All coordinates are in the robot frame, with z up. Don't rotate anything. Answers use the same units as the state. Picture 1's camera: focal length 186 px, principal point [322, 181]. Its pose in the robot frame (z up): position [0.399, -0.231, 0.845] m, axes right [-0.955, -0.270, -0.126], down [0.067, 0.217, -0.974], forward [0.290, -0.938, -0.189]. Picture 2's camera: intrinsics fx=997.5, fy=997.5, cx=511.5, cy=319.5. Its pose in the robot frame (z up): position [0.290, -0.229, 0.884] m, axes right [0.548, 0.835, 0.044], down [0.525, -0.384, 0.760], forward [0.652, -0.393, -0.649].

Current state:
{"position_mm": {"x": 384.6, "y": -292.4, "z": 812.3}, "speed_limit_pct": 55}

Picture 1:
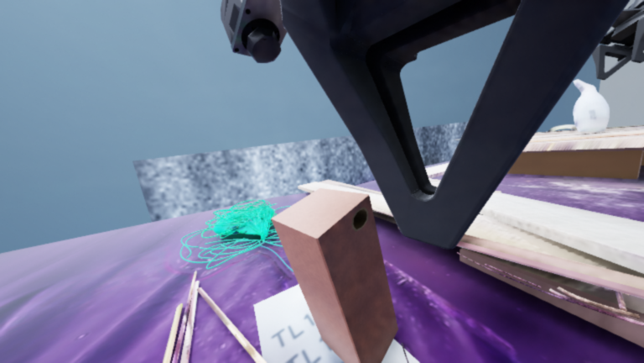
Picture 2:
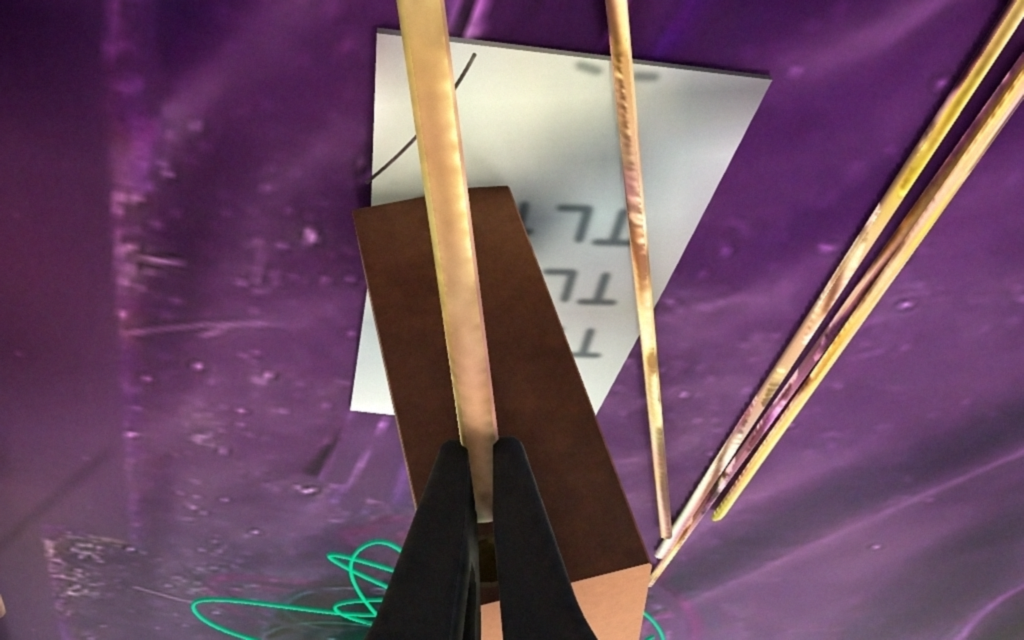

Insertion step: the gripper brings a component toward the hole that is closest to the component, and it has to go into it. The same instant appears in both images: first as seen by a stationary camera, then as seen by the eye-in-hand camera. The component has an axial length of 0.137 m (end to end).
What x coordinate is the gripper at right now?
384.6 mm

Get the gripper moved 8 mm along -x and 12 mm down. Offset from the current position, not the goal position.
{"x": -8.0, "y": 0.0, "z": -12.0}

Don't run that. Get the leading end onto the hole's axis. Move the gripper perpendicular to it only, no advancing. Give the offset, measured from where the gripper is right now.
{"x": -0.2, "y": -0.3, "z": -2.1}
